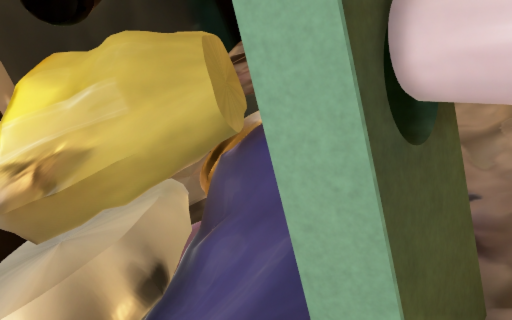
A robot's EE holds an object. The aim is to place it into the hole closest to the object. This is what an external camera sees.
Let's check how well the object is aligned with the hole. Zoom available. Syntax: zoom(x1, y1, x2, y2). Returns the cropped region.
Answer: zoom(282, 0, 512, 230)
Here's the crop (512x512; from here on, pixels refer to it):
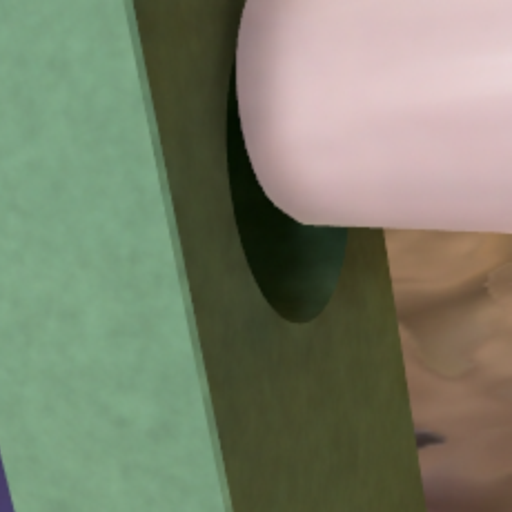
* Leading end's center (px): [286, 93]
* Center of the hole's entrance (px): [293, 162]
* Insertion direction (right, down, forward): [-0.81, 0.03, 0.59]
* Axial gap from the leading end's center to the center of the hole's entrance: 0 mm
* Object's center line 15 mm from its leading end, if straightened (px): [418, 74]
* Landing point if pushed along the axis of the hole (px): [283, 94]
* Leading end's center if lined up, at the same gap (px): [296, 162]
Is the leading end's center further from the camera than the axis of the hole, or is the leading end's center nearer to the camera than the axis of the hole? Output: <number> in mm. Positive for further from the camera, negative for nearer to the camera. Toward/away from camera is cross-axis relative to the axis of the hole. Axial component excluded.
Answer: -1
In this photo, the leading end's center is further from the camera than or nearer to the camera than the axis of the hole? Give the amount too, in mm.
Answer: 1 mm nearer
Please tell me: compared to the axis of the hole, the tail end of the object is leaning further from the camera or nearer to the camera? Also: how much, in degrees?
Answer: 0°
